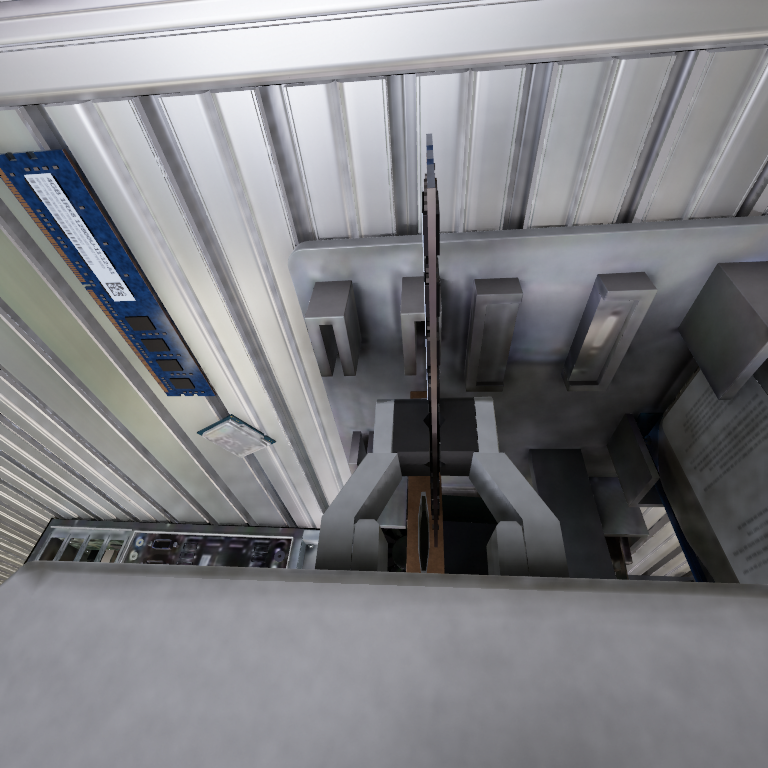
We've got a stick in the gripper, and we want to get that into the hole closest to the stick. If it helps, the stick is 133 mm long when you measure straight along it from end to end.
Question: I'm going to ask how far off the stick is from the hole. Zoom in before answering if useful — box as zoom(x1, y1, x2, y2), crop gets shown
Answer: zoom(250, 250, 600, 600)
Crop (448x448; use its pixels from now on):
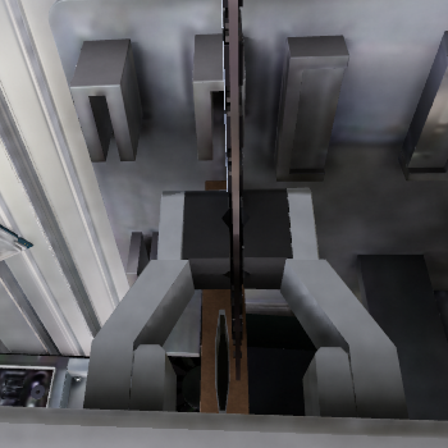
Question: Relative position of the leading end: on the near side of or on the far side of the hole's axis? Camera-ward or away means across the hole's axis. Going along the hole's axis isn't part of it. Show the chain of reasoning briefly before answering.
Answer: Leading end at [237, 334], hole at [222, 359]
Gap along the axis ≈ 4.7 mm
Pushed straight in, it lands at [237, 340]
Its miss has a component of 19.7 px to the far side
Scale that way ≈ 3.02 px/mm
Offset = 19.7 / 3.02 = 6.5 mm
Answer: far side
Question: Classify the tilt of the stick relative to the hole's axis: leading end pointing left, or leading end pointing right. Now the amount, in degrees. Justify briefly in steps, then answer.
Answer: Leading end at [237, 334]
50 mm back along its center line: [235, 239]
If it were straight, that would be at [237, 250]
The difference has a component of 2.0 px left
At about 4.0 px/mm, that's 2.0 / 4.0 = 0.5 mm
Its back end leans asin(0.5 / 50) = 1° that way, so its leading end points right
Answer: right, 1 degree
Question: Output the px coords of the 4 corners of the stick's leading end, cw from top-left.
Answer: [234, 293], [238, 293], [240, 380], [235, 380]
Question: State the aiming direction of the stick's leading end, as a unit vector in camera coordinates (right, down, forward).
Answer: [0.09, 0.70, 0.71]
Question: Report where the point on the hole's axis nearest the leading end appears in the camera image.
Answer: [222, 354]
